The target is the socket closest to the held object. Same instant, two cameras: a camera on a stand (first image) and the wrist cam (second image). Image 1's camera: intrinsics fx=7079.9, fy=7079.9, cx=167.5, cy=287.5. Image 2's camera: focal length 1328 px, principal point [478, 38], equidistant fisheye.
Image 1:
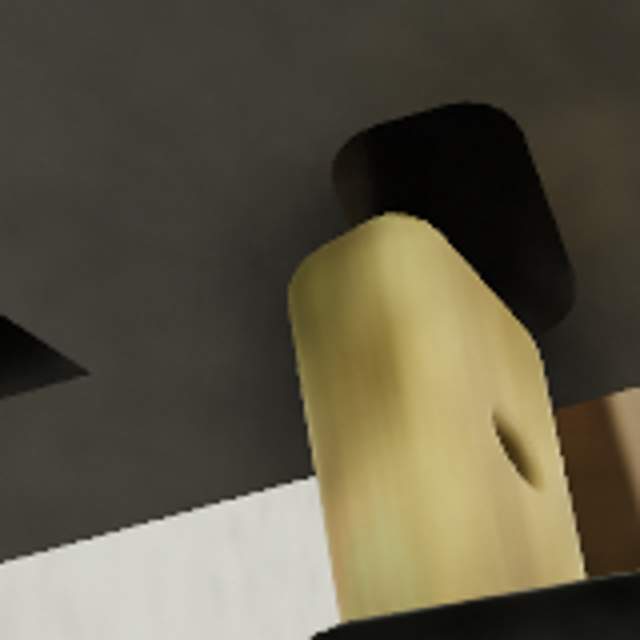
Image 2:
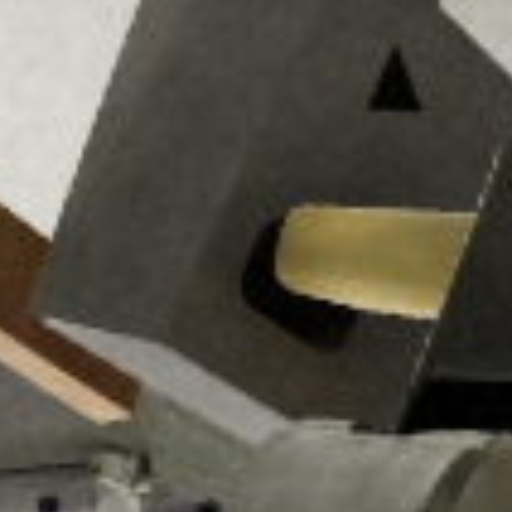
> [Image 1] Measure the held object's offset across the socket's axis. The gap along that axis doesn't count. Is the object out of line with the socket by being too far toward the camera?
No
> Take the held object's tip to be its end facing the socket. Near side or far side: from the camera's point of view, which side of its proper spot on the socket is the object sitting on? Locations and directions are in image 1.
Far side
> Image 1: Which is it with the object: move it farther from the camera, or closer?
Move it closer to the camera, 2 mm.
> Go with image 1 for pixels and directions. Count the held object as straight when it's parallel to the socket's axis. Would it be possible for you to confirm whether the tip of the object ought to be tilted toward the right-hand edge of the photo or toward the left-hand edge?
It ought to be tilted toward the right-hand edge.
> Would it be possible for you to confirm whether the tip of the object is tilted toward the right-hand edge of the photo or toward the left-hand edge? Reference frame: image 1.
It is tilted toward the left-hand edge.
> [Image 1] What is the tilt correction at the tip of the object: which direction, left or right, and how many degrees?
Right, 2°
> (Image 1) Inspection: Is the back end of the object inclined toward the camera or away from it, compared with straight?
The back end is inclined 3° away from the camera.
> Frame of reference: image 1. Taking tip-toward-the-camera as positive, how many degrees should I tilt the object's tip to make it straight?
-3 degrees
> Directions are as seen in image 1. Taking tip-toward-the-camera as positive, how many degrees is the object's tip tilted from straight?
3 degrees
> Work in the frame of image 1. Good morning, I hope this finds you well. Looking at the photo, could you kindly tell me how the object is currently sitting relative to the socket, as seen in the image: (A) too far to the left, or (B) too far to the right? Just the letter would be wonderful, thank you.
A
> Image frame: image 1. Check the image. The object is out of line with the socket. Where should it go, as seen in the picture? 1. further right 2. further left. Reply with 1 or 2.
1
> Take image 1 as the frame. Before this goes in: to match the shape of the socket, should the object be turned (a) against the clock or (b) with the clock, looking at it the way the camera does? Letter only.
b
